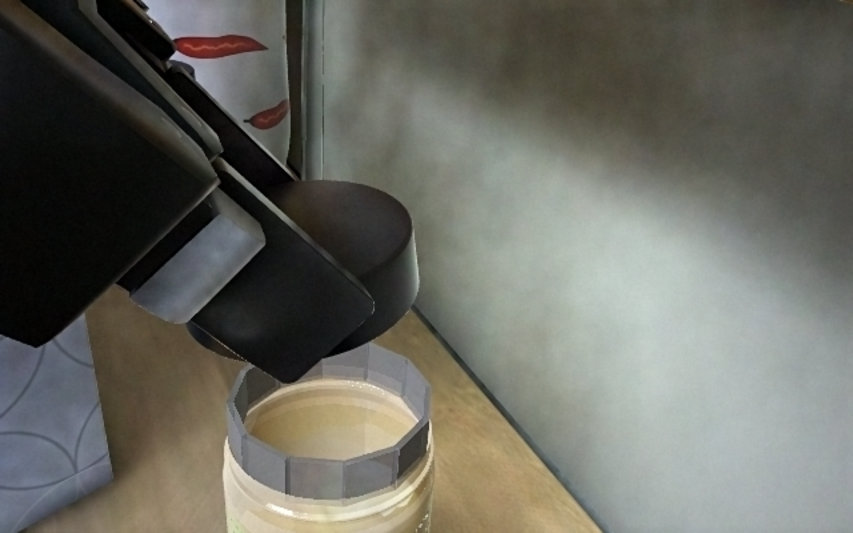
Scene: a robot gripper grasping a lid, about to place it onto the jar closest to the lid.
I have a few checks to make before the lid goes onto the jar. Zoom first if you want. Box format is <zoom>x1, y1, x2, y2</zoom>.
<zoom>90, 93, 530, 533</zoom>
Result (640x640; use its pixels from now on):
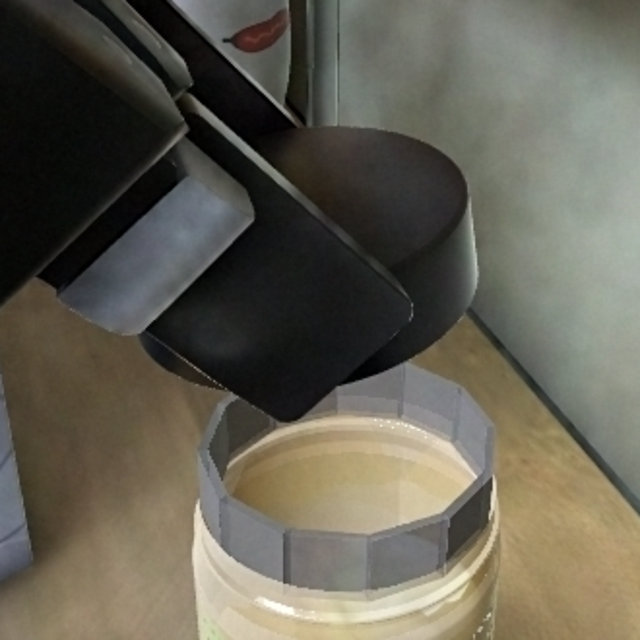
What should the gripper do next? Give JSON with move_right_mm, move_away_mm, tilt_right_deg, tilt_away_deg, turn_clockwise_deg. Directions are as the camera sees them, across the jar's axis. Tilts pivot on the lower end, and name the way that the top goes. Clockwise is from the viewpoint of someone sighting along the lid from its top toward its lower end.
{"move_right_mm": 6.2, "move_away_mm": -10.4, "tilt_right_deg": 8, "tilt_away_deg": 3, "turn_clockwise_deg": 0}
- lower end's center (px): (309, 285)
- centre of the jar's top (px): (351, 437)
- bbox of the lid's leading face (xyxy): [136, 201, 476, 395]
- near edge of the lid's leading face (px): (306, 393)
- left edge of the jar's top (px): (199, 440)
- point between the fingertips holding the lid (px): (303, 263)
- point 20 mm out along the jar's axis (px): (353, 319)
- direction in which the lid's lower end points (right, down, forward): [0.06, 0.84, 0.53]
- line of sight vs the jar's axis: 52°
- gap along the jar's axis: 19 mm
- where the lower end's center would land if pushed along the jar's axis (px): (309, 395)
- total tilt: 9°
